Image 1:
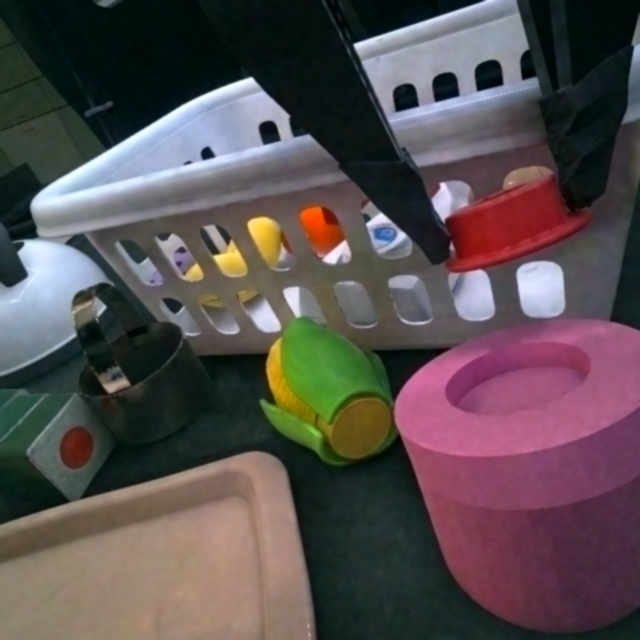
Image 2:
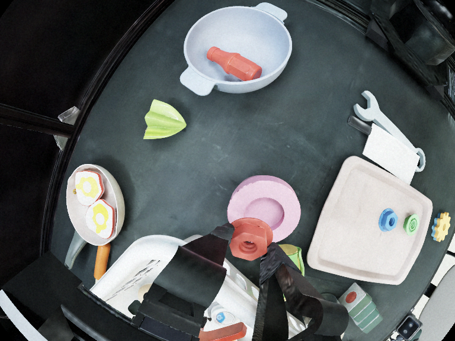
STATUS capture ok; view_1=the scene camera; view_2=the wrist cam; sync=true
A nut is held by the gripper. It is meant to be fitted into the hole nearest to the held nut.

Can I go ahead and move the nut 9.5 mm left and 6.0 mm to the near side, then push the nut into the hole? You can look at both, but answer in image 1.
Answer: Not yet. Tilt the nut's rear end 2° right and 4° to the near side, pivoting on its leading end. Then make that move, and slide it straight in.
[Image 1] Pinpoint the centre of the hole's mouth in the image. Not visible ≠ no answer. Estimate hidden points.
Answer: (513, 375)
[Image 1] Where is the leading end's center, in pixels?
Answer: (515, 245)
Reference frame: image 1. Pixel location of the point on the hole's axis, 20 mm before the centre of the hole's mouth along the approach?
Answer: (490, 304)
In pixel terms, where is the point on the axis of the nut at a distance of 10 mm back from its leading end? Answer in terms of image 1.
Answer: (501, 207)
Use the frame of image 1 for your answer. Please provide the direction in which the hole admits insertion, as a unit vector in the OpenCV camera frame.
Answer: [0.38, 0.89, 0.24]
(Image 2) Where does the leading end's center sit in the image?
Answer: (249, 235)
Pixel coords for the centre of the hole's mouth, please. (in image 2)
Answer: (264, 215)
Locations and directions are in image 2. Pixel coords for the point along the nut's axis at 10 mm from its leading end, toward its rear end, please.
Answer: (248, 245)
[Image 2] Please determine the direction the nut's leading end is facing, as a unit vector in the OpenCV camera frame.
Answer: [0.16, -0.37, 0.92]
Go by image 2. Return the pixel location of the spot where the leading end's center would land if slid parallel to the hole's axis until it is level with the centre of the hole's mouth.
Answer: (251, 215)
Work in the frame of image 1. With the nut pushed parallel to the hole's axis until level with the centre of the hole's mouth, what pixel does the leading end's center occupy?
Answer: (549, 355)
